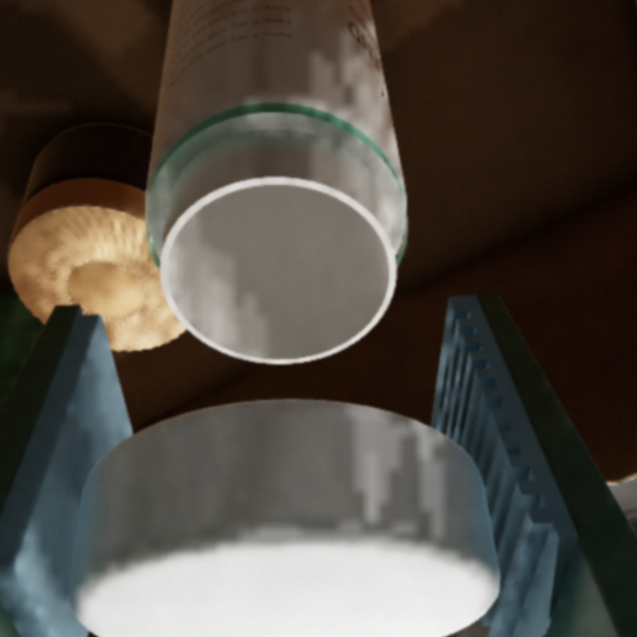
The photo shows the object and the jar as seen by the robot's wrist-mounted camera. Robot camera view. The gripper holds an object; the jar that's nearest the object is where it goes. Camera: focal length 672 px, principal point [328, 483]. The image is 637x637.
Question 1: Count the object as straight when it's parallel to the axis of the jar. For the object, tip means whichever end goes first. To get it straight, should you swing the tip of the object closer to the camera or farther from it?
farther
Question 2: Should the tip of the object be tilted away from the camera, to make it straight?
Yes
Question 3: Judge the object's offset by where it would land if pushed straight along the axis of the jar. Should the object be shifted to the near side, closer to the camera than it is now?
No
